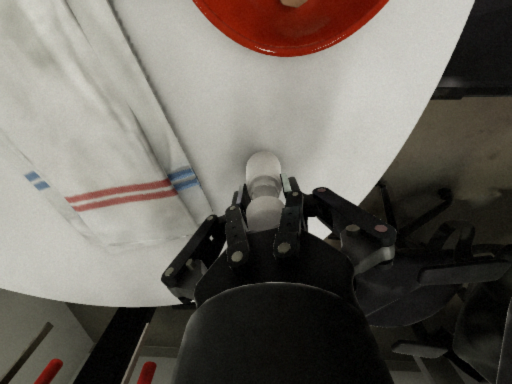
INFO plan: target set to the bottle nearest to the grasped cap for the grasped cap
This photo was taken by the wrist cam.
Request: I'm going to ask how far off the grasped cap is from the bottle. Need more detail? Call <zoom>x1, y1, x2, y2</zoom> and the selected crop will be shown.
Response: <zoom>230, 170, 330, 270</zoom>
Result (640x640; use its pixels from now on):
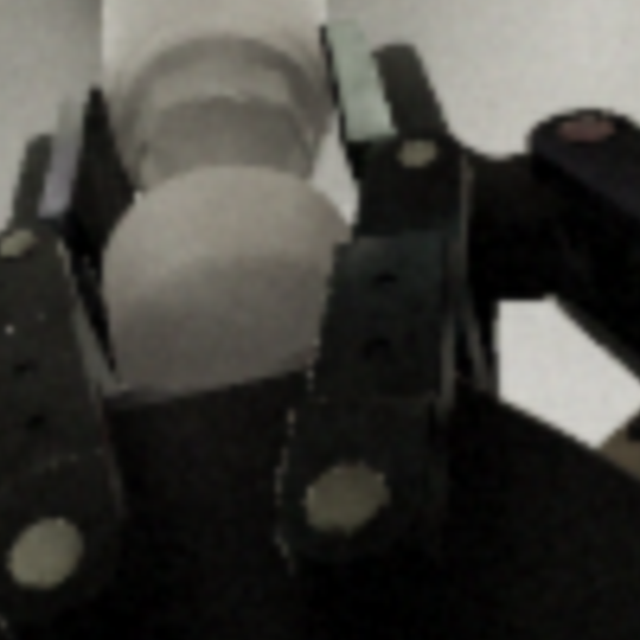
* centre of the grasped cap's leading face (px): (231, 276)
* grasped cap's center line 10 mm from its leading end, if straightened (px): (234, 326)
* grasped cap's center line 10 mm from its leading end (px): (234, 330)

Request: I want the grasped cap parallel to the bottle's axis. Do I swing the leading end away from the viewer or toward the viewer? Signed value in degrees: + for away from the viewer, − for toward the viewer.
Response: 4
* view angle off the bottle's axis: 31 degrees
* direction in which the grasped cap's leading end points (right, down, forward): [0.00, -0.55, 0.83]
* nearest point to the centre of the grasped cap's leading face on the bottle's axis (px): (231, 288)
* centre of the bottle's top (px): (222, 169)
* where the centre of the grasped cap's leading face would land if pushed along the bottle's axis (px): (222, 157)

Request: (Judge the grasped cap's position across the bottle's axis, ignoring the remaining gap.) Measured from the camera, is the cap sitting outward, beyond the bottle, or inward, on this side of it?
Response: Inward
